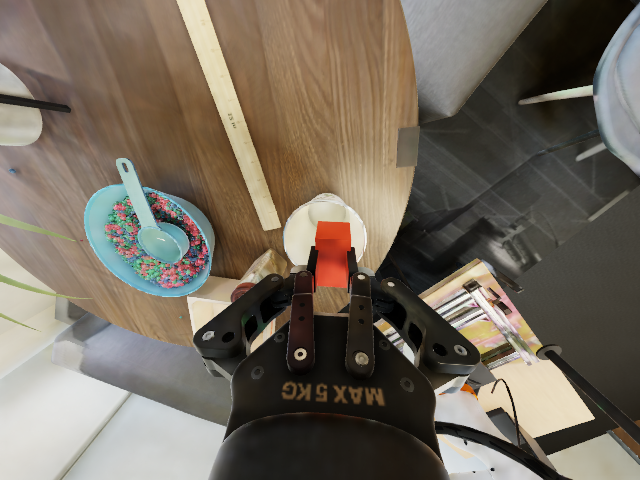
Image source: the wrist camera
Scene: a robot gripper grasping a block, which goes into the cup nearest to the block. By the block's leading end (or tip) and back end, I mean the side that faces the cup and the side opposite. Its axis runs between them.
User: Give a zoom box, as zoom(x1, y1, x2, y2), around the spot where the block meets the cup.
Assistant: zoom(250, 150, 410, 310)
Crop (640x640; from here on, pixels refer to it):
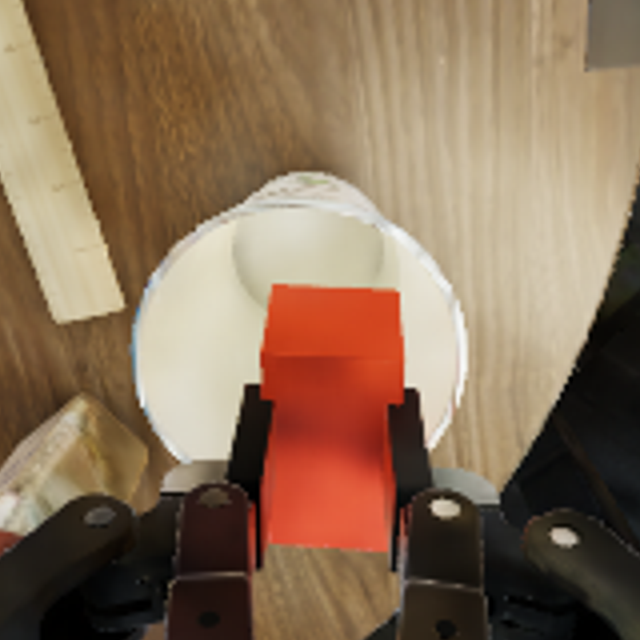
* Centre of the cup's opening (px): (297, 365)
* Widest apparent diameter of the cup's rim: 318 px
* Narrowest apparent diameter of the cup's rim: 289 px
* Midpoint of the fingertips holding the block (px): (331, 421)
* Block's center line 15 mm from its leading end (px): (332, 422)
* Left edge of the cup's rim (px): (139, 358)
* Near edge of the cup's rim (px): (302, 207)
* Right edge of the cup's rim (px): (458, 372)
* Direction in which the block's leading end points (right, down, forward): [0.07, -0.57, 0.82]
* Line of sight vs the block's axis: 37°
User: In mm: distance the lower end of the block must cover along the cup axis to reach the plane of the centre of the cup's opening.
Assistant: Unclear at this size: probably 0 to 19 mm. A closer look would settle it.
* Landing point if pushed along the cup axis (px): (333, 369)
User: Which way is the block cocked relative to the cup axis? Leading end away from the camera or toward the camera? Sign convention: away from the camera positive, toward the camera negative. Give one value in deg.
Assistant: -11
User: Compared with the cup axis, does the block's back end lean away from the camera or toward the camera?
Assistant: Away
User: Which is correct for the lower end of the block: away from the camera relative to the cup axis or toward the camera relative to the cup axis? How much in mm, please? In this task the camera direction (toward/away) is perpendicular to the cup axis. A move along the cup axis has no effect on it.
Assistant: 0.5 mm away
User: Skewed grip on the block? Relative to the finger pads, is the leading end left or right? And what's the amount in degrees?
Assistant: 0°
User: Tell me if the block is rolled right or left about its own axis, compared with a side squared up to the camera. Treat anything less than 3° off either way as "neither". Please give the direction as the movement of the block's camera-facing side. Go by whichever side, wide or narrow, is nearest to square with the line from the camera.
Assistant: neither
